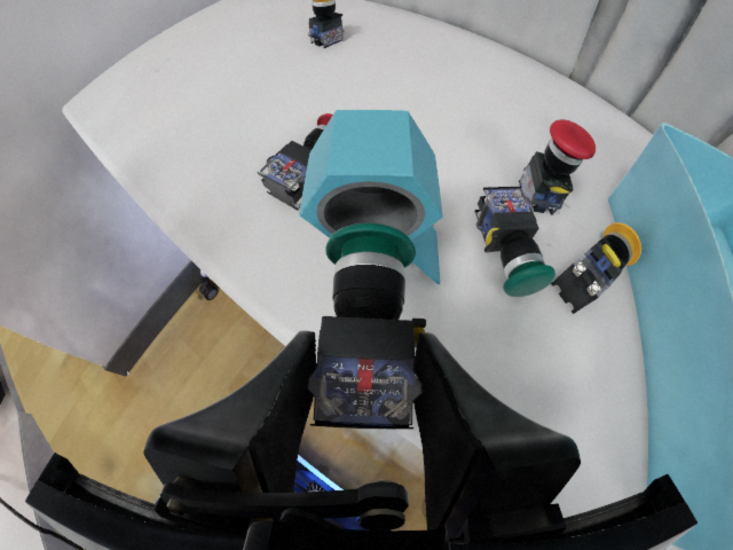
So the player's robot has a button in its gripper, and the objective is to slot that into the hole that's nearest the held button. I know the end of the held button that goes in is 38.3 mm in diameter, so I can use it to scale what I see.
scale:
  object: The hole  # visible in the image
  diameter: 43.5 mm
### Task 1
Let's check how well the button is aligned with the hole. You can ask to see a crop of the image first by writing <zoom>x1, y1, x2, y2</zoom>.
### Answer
<zoom>110, 120, 530, 540</zoom>
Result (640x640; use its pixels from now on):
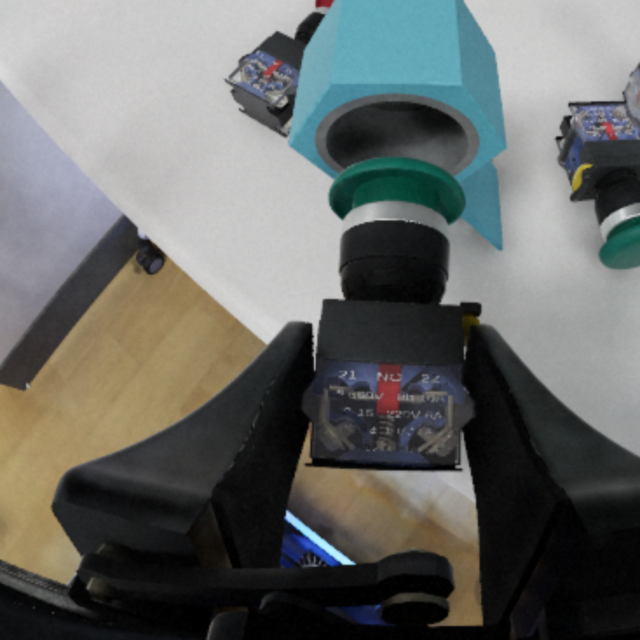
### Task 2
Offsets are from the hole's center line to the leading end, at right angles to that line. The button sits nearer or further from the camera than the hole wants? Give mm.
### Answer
Nearer, 3 mm.
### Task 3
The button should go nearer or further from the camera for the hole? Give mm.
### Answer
Further, 3 mm.
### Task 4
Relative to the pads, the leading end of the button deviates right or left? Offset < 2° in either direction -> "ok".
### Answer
ok
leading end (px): (397, 187)
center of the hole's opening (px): (396, 146)
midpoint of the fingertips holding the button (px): (389, 354)
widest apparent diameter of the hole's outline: 143 px
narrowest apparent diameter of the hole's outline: 81 px
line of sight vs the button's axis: 59°
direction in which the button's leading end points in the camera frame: [0.05, -0.90, 0.43]
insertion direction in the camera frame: [0.03, -0.91, 0.41]
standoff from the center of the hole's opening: 16 mm
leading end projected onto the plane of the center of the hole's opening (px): (398, 140)
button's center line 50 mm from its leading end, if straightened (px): (392, 364)
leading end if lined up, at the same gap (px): (395, 193)
